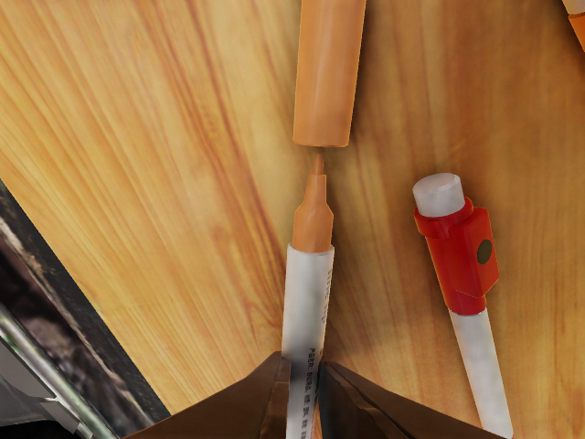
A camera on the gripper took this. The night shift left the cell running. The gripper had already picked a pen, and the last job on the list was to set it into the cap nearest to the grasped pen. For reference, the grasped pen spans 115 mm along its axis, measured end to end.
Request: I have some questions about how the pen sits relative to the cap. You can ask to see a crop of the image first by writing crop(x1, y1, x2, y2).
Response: crop(230, 110, 410, 290)
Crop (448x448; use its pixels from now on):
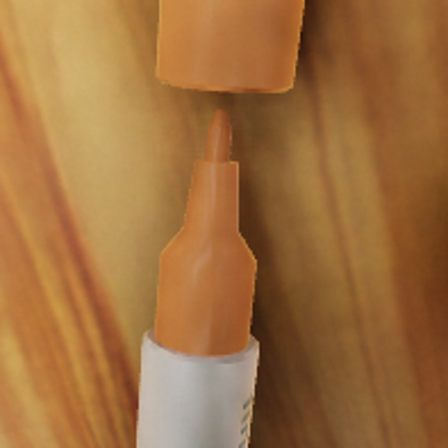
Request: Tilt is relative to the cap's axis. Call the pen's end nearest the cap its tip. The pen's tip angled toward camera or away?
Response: away
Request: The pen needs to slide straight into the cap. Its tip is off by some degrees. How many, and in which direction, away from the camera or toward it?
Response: 6 degrees, away from the camera.
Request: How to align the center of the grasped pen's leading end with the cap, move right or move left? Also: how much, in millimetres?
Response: 0 mm
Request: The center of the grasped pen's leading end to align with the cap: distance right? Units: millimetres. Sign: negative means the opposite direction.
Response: 0
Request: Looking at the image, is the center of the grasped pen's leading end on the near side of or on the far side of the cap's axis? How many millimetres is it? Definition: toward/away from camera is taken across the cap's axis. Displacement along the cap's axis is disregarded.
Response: Can't tell exactly from this view: probably between 8 mm to the near side and 5 mm to the far side. I'd look again from closer, or from another side.
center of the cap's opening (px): [223, 86]
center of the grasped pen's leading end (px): [221, 110]
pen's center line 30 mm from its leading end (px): [196, 386]
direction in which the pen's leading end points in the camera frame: [0.06, -0.96, -0.27]
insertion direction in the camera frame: [0.06, -0.93, -0.37]
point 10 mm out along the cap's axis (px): [214, 190]
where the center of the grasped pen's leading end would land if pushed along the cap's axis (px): [223, 84]
